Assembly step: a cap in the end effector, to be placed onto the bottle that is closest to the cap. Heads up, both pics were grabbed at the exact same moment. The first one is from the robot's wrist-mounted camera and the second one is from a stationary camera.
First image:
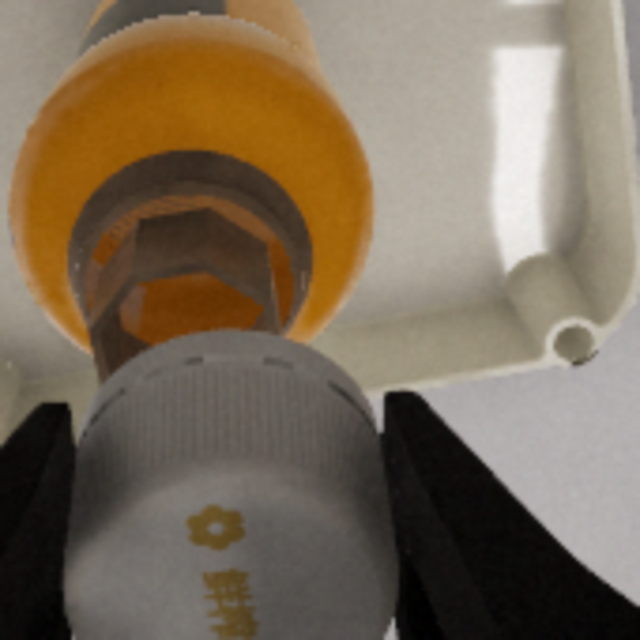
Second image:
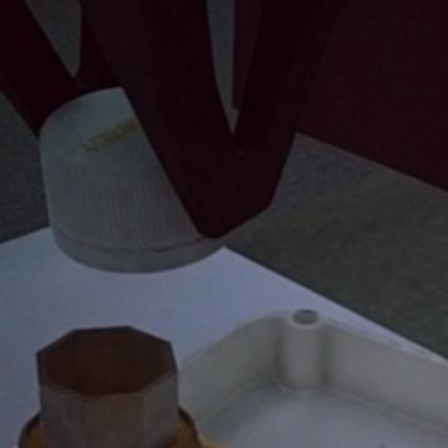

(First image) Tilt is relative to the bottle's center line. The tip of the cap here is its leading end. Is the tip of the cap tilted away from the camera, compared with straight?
No
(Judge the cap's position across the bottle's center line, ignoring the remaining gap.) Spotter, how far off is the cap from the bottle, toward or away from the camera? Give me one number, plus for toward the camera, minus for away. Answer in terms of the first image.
+5.6 mm
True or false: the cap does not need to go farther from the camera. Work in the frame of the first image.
False
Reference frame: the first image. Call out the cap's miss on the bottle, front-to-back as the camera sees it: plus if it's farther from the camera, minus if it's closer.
-5.6 mm
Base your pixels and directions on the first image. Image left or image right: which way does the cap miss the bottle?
Image right
